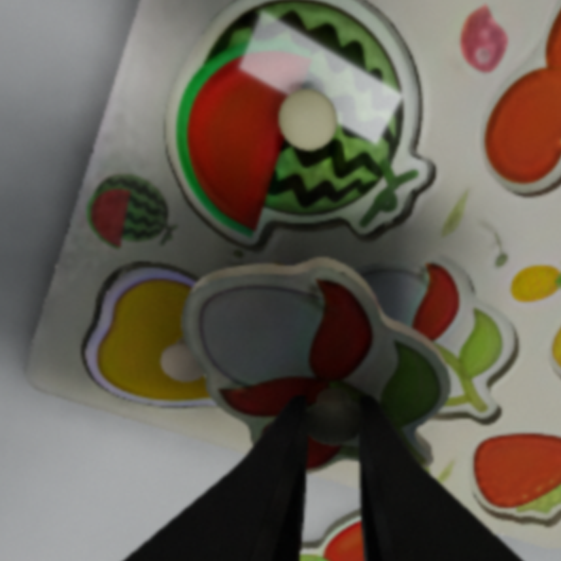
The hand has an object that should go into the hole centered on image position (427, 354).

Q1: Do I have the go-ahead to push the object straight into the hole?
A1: No. Tilt the object's rear end 6° right and 4° closer to the camera, pivoting on its leading end. Shift the object 28 mm right and 24 mm farther from the camera. Then push it straight in.
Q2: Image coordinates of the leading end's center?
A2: (329, 378)
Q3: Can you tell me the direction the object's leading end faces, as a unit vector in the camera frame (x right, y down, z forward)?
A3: [-0.01, -0.57, 0.82]
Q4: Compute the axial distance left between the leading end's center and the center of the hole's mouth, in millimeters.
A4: 30
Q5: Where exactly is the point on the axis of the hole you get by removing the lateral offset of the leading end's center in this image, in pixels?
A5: (453, 421)
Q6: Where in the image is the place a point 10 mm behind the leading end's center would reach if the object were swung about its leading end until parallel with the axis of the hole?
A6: (331, 406)
